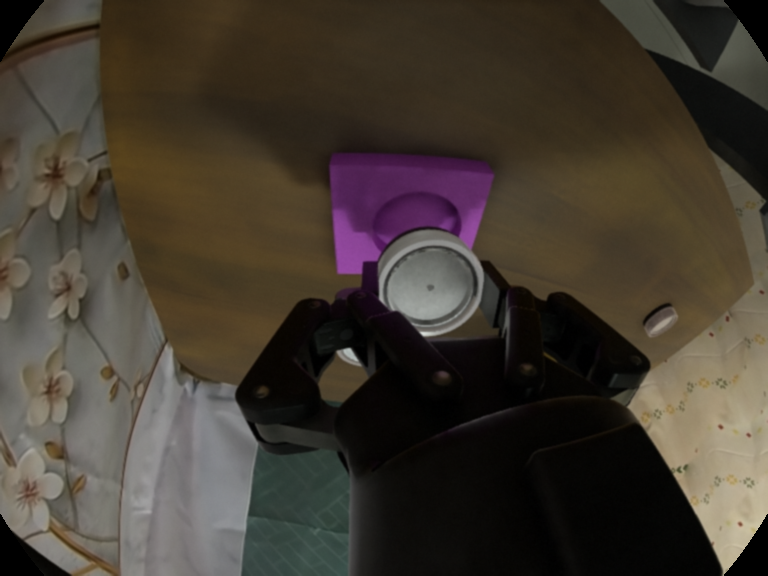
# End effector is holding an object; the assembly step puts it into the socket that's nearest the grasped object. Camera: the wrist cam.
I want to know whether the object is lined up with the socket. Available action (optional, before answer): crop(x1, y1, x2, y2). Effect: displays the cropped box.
crop(330, 180, 510, 360)
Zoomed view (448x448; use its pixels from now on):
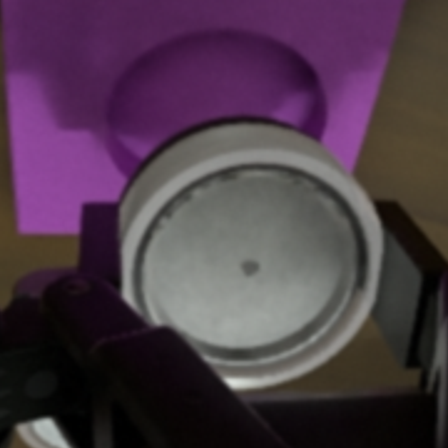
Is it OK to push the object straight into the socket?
No. Tilt the object's rear end 5° left and 21° to the far side, pivoting on its leading end. Shift the object 2.6 mm to the near side. Then slide it straight in.
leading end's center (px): (236, 232)
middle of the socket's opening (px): (215, 125)
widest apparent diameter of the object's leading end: 244 px
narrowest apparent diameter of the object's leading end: 218 px
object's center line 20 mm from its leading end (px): (251, 272)
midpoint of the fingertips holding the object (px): (238, 231)
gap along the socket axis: 36.9 mm
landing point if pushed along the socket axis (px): (219, 132)
